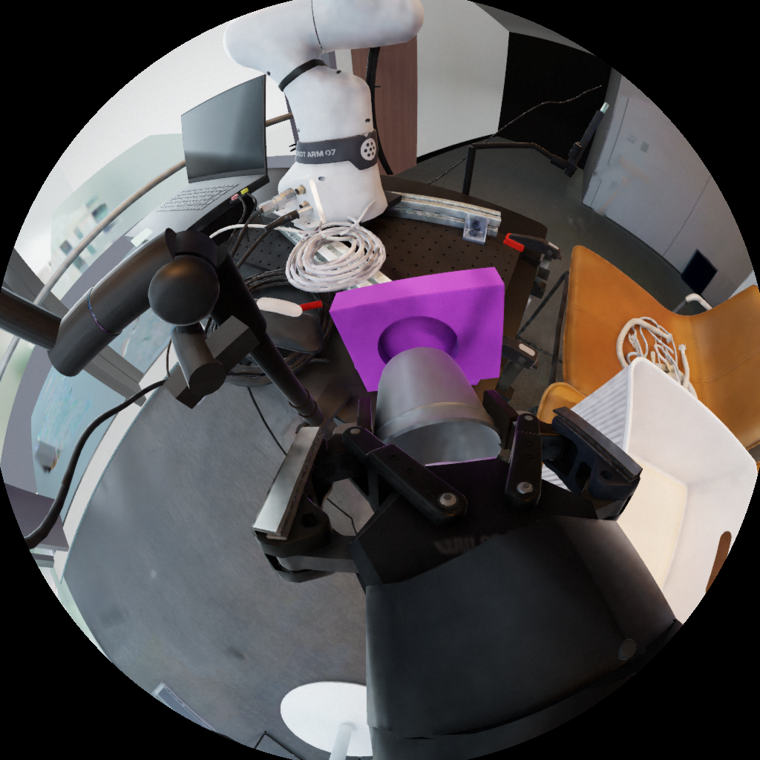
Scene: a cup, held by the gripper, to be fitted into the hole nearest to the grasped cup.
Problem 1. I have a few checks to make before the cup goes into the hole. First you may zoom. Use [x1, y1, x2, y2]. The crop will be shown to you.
[270, 270, 510, 510]
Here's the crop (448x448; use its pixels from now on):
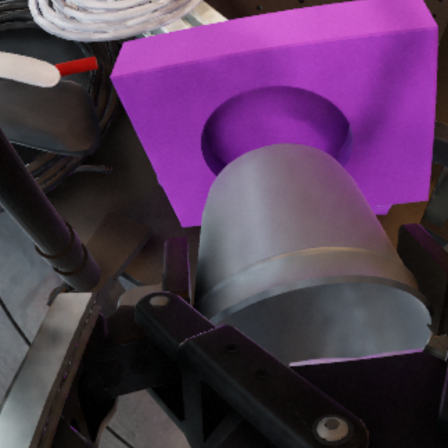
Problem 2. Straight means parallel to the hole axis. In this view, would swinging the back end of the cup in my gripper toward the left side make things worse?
No
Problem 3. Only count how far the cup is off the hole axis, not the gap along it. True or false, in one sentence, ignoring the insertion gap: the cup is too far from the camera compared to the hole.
True, it is too far from the camera.
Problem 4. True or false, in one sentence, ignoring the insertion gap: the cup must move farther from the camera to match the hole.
False, it must not move farther from the camera.
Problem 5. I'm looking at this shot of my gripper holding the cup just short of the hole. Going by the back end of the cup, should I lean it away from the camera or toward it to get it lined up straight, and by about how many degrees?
Away from the camera, 7°
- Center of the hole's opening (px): (277, 147)
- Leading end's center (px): (278, 198)
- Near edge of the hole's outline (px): (275, 85)
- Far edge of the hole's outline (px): (278, 197)
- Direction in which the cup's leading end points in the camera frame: [-0.05, -0.68, 0.74]
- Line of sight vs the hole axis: 43°
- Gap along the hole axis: 26.7 mm
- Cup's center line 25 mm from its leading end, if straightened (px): (279, 250)
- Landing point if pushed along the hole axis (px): (277, 152)
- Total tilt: 11°
